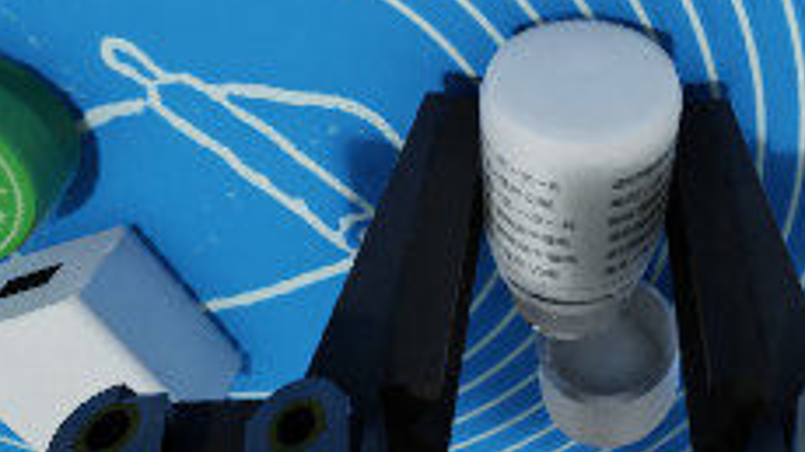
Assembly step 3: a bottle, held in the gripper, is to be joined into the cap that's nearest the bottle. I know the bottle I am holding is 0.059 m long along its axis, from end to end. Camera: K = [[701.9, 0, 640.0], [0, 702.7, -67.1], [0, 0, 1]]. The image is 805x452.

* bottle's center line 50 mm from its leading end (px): (581, 107)
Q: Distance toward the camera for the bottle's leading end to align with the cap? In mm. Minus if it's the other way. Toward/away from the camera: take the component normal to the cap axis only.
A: 2.7
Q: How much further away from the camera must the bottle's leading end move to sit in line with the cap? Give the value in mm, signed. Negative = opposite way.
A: -2.7
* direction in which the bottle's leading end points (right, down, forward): [-0.09, 0.88, 0.46]
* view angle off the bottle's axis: 36°
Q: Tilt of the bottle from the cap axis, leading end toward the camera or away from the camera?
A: away
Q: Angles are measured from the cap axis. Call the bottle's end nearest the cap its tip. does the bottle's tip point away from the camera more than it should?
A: yes
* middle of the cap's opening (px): (607, 332)
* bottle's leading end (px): (570, 284)
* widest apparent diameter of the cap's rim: 125 px
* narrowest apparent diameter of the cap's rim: 114 px
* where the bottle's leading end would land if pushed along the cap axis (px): (574, 325)
